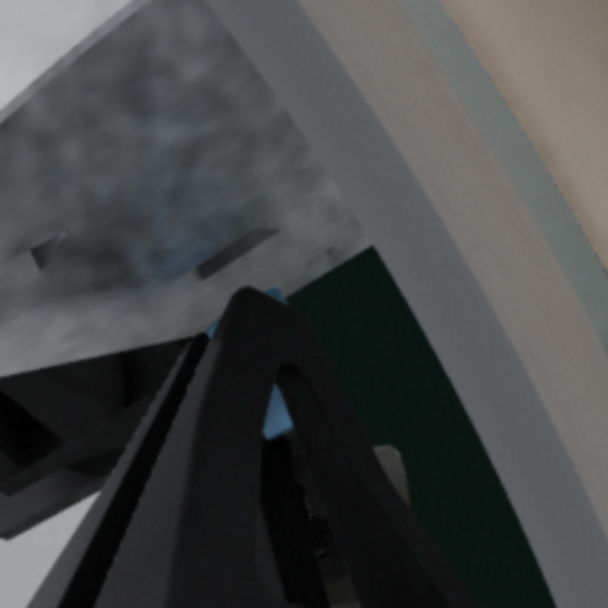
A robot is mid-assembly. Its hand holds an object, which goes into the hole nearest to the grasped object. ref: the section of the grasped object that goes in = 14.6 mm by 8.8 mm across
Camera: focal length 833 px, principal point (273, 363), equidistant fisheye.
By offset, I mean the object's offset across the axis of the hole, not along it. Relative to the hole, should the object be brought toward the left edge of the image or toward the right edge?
It should be brought toward the right edge.
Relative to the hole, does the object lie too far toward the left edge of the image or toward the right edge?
It lies too far toward the left edge.
